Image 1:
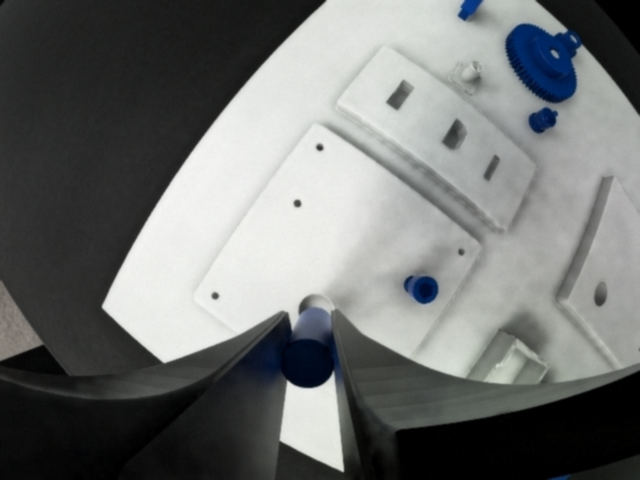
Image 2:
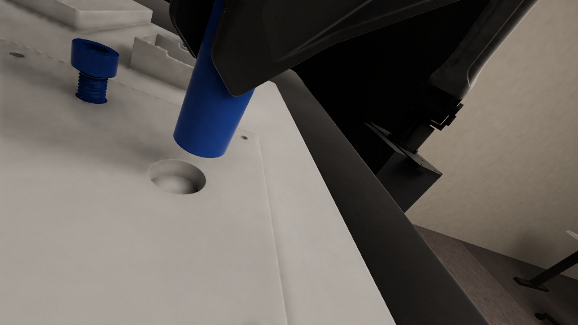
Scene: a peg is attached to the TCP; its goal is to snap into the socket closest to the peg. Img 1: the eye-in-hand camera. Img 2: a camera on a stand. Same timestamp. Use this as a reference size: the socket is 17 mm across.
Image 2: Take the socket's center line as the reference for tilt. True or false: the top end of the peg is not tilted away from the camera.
True
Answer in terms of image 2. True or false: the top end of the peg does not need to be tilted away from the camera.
False
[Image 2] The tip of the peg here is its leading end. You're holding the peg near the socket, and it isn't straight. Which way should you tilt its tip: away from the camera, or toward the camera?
toward
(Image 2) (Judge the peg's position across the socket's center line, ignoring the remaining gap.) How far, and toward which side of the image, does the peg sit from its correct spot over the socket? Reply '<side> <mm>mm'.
right 2.8mm
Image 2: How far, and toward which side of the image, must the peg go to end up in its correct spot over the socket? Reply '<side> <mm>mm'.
left 2.8mm
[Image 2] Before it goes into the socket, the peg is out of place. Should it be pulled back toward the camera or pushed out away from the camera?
Pulled back
